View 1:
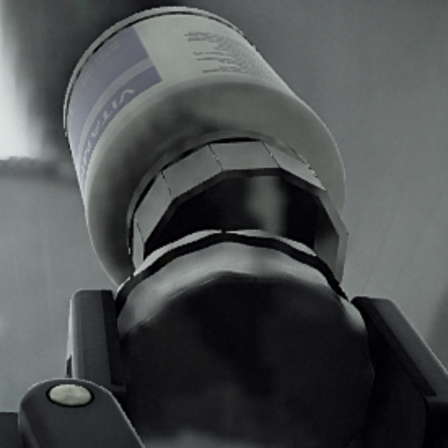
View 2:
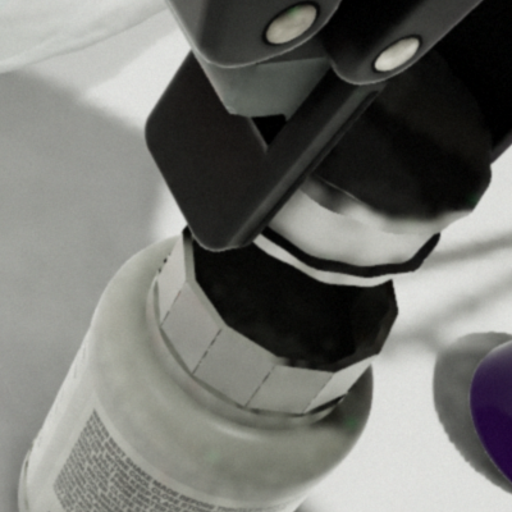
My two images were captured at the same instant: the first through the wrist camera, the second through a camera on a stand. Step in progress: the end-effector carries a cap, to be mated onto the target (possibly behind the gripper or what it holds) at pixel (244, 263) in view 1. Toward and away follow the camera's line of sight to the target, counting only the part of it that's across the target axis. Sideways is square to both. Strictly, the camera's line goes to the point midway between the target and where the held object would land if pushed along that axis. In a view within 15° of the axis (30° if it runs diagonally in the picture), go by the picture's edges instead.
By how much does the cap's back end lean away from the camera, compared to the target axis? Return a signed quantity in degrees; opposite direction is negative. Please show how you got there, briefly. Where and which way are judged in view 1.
If it were straight, the cap would be seen about 34° from end-on
It's seen about 28° from end-on
Its back end leans 34 - 28 = 6° toward the camera, so its leading end points away from the camera
Answer: -6
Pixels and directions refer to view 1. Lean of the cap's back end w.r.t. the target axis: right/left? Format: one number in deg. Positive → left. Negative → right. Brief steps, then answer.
Leading end at (224, 346)
10 mm back along its center line: (235, 376)
If it were straight, that would be at (238, 380)
The difference has a component of 1.2 px left
At about 6.83 px/mm, that's 1.2 / 6.83 = 0.2 mm
Its back end leans asin(0.2 / 10) = 1° that way, so its leading end points right
Answer: 1
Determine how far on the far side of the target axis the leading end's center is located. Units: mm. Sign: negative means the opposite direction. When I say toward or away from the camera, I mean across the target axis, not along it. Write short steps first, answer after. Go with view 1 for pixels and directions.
View 1: leading end at (224, 346), target at (244, 263)
View 2: leading end at (317, 167), target at (291, 271)
Let g be the gap along the axis, d the offset away from view 1's camera, and s the offset to the right in view 1
s ≈ -8.2 mm
In view 1 it looks 10.4 mm out along the axis: 0.5 g + 0.87 d + 0.04 s = 10.4
In view 2 it looks 14.4 mm out along the axis: 0.69 g + 0.03 d - 0.72 s = 14.4
Solving: g = 12.1 mm, d = 5.4 mm
Answer: 5.4
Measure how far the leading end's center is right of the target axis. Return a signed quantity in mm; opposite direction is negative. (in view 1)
-8.2
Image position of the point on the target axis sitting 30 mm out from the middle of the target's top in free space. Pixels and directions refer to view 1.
(293, 359)
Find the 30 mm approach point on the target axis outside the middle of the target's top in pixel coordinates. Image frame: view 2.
(382, 134)
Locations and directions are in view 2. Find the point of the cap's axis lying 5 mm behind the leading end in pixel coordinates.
(334, 146)
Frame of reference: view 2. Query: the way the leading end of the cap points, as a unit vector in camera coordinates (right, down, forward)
[-0.37, 0.55, 0.75]
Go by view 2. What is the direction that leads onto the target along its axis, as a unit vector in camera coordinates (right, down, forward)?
[-0.29, 0.59, 0.75]
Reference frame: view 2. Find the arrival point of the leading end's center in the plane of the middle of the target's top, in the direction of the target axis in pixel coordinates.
(285, 219)
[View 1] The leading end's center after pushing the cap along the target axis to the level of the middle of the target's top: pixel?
(209, 309)
